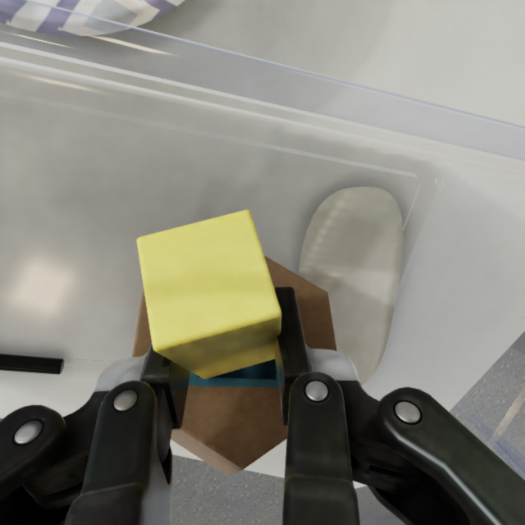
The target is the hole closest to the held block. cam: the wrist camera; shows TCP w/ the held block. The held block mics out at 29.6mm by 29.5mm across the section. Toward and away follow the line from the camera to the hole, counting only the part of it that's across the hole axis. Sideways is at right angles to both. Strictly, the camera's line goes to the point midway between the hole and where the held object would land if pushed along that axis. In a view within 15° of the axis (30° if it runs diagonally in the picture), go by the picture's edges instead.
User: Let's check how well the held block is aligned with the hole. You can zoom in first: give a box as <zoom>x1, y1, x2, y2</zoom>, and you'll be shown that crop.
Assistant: <zoom>80, 140, 380, 440</zoom>
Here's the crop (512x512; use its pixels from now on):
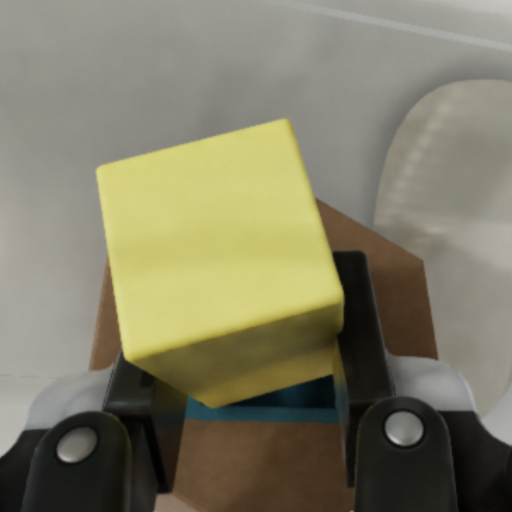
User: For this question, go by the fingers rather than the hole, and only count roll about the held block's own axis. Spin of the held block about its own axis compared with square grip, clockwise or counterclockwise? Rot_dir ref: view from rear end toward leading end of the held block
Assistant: counterclockwise
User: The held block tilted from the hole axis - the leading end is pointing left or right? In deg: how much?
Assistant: right, 11°
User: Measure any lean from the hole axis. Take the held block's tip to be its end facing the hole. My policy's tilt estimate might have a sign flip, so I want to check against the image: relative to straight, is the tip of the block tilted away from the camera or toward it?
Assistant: The tip is tilted away from the camera.
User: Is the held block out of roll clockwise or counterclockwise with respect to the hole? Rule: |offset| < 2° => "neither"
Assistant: counterclockwise
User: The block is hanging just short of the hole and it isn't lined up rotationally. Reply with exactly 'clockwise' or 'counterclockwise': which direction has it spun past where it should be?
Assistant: counterclockwise
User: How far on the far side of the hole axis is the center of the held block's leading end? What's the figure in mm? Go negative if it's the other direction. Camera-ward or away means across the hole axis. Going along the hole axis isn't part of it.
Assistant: -3.5
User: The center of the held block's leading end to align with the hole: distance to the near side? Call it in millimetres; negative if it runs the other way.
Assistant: -3.5
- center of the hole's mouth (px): (276,333)
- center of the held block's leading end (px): (261,326)
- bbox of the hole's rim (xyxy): [198, 263, 352, 409]
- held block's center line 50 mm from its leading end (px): (224,252)
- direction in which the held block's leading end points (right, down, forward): [0.04, 0.40, 0.92]
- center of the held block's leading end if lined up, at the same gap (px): (283,321)
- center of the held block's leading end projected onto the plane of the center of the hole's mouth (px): (255,338)
